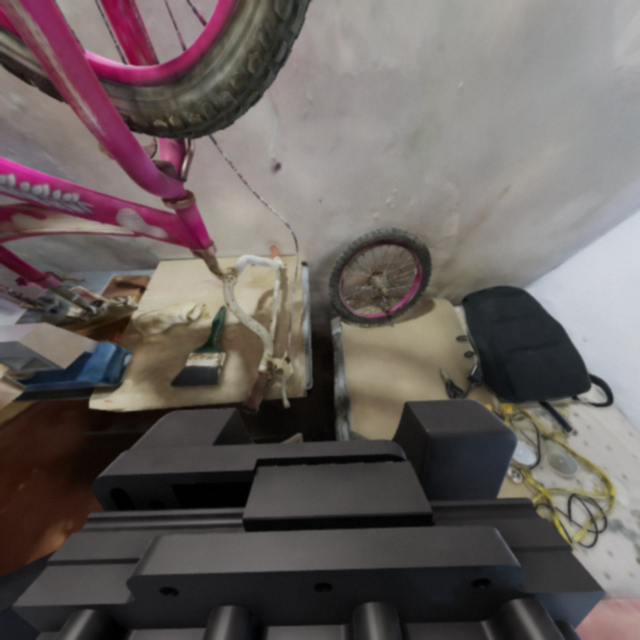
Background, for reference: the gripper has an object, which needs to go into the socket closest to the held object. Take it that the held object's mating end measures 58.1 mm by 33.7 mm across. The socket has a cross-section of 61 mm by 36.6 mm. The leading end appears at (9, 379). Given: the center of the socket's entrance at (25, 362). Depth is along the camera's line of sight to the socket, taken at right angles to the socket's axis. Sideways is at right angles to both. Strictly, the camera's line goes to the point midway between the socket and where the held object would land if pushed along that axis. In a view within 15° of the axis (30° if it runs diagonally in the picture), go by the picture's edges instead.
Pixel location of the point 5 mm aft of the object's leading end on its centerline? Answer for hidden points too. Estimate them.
(5, 382)

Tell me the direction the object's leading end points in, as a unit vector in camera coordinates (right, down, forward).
[-0.08, -0.59, 0.81]

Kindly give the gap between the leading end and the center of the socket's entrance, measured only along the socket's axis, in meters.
0.036

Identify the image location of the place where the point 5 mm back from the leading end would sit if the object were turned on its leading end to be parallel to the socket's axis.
(6, 382)

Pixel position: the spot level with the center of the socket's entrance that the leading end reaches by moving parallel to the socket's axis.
(32, 361)

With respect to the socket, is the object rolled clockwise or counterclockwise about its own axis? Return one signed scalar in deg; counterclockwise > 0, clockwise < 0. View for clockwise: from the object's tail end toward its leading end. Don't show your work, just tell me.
6

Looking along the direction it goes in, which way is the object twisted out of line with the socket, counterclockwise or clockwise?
It's twisted 6° counterclockwise out of line.

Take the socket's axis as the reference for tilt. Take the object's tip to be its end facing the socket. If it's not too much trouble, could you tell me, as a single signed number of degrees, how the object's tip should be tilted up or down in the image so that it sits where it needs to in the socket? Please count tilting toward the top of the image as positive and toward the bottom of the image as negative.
+5°

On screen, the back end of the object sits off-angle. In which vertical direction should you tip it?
Down

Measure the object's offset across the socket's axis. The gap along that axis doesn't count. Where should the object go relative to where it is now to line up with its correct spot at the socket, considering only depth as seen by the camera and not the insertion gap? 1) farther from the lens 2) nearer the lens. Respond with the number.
1

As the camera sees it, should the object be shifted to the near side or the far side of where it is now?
the far side

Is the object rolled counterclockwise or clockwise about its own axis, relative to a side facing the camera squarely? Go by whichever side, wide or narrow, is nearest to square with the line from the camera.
clockwise
